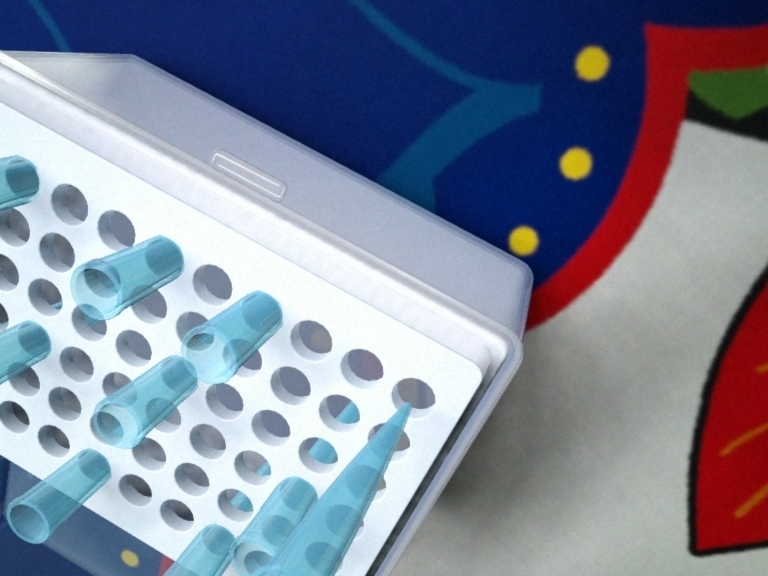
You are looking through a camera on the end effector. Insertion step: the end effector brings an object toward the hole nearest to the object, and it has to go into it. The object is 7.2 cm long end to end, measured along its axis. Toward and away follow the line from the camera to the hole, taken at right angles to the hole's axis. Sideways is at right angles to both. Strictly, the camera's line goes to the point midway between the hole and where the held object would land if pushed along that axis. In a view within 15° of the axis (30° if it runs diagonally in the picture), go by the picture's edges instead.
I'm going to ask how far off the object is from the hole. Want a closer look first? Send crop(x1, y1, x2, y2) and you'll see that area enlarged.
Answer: crop(280, 360, 480, 560)
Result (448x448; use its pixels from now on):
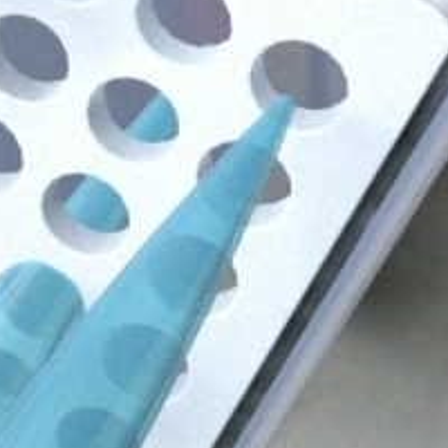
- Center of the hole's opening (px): (298, 87)

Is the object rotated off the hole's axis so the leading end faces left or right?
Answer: Right

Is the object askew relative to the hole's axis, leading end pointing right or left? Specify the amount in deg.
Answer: 3 deg right
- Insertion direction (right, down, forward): [0.27, -0.31, 0.91]
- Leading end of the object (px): (287, 103)

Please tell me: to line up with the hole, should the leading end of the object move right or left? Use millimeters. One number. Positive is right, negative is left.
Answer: 0.2

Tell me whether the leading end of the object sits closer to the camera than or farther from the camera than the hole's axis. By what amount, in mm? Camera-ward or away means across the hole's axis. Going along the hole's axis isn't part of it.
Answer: 0.4 mm farther

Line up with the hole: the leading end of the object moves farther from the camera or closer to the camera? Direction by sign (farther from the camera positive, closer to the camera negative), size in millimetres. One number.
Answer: -0.4

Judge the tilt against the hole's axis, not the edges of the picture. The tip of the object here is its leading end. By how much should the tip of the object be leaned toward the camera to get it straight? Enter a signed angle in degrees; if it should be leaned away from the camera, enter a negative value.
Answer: 3°

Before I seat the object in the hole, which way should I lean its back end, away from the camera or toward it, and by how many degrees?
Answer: Away from the camera, by 3 degrees.
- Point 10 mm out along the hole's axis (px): (267, 149)
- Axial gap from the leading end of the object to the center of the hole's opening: 2.4 mm
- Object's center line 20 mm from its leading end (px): (209, 223)
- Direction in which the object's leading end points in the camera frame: [0.29, -0.24, 0.93]
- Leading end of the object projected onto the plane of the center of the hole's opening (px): (294, 89)
